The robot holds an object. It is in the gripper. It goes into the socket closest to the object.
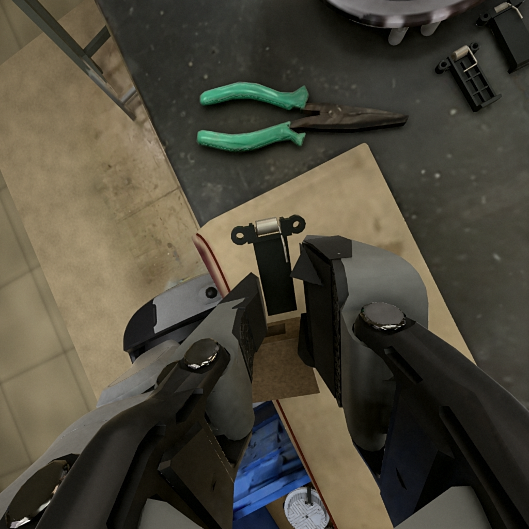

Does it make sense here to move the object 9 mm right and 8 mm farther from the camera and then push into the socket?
Not yet. That move goes the wrong way. Tilt the object's tail end 5.9 degrees left and 5.0 degrees farther from the camera, pivoting on its leading end. Roll it 8.2 degrees clockwise, as seen from its tail end. Shift the object 9 mm left and 8 mm farther from the camera. Then slide it straight in.
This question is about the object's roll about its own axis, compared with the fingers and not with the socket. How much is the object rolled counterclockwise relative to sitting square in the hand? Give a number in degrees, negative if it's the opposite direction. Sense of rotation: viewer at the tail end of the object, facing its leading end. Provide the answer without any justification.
+7.4
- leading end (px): [282, 311]
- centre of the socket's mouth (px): [271, 331]
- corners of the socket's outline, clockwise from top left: [257, 328], [285, 323], [285, 333], [256, 339]
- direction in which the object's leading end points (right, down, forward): [0.18, 0.89, 0.41]
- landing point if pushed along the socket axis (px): [289, 334]
